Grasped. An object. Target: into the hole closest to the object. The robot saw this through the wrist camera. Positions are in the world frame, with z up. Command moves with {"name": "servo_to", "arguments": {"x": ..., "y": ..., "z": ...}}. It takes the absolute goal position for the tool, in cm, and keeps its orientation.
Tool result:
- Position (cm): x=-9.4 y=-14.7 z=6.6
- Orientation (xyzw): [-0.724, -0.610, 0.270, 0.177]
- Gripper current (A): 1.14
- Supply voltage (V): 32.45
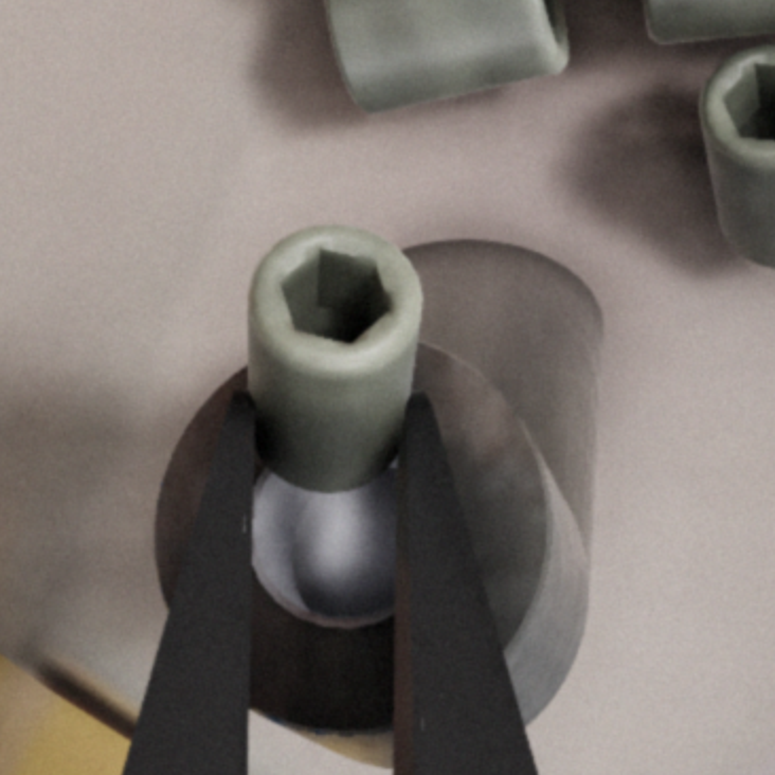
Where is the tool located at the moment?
x=-9.4 y=-14.7 z=6.6
